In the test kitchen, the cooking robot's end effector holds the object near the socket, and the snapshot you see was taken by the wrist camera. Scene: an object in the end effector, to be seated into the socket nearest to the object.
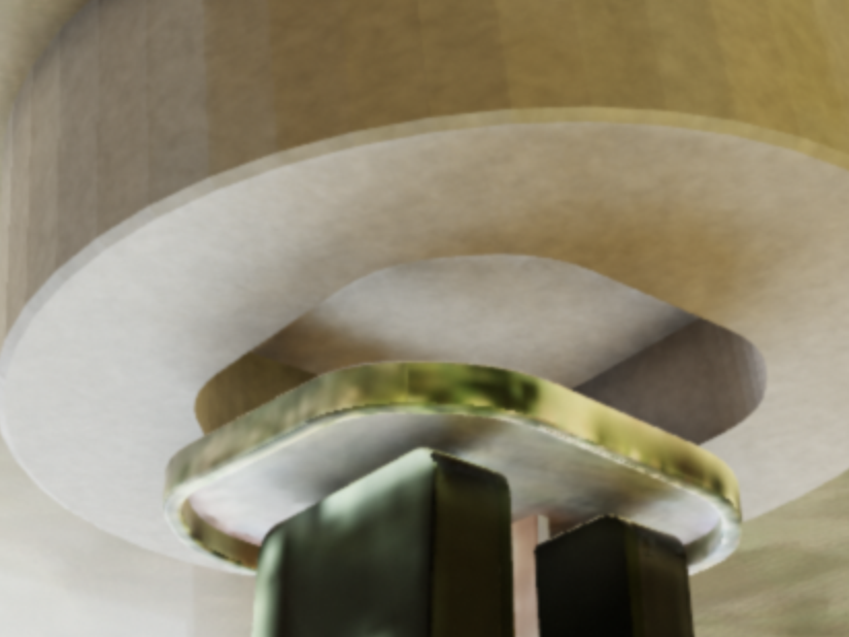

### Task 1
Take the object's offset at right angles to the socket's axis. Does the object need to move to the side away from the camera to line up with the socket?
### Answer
Yes
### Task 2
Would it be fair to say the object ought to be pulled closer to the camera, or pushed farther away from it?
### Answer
pushed
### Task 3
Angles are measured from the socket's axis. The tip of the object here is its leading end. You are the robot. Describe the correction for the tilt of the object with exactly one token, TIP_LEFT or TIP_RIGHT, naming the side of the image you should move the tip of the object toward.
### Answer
TIP_LEFT
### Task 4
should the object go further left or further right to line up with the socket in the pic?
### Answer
further right
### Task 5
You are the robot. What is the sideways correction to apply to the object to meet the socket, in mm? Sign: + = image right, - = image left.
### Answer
+3.1 mm
